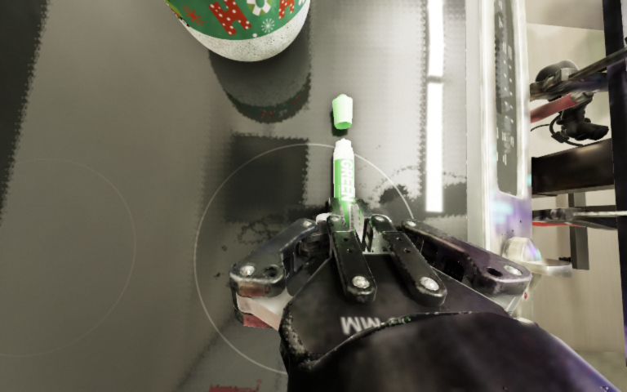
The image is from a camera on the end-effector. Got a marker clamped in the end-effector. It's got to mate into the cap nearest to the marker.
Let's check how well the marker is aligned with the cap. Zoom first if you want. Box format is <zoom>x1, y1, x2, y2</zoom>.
<zoom>280, 120, 380, 220</zoom>
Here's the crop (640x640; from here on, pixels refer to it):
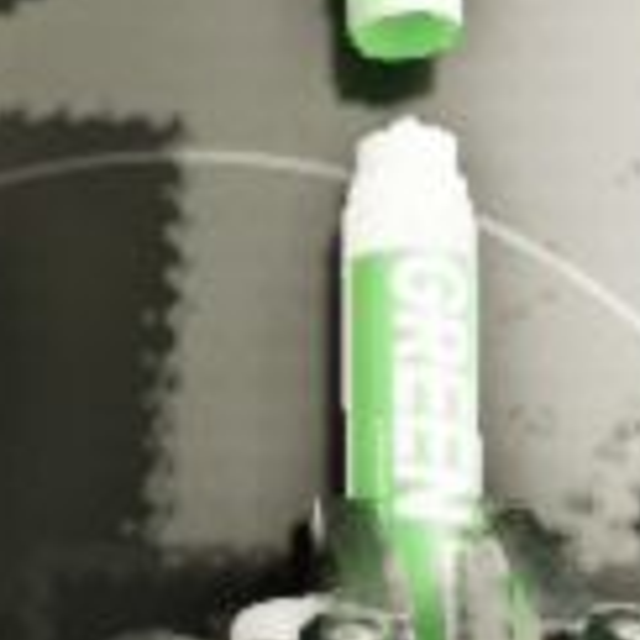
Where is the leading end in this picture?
(406, 120)
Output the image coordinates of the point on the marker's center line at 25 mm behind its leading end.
(409, 292)
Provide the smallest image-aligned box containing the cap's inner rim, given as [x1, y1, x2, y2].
[355, 12, 456, 57]
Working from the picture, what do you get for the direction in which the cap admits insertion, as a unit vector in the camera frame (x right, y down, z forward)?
[-0.02, -1.00, 0.10]
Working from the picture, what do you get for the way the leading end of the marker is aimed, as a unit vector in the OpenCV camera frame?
[0.00, -0.99, 0.11]
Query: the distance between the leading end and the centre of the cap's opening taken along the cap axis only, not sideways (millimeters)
13.4 mm
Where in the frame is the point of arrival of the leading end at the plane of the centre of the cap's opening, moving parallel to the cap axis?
(403, 29)
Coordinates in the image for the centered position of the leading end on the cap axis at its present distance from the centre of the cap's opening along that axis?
(408, 125)
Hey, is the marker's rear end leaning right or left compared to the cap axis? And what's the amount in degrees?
Left, 1°
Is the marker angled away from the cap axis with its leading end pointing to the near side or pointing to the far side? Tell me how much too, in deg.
Far side, 1°
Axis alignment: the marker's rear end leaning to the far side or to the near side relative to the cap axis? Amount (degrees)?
Near side, 1°
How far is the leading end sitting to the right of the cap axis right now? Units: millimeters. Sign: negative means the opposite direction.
-0.4
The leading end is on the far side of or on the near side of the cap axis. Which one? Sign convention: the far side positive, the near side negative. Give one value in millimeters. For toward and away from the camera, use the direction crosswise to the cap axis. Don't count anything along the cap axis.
-2.1
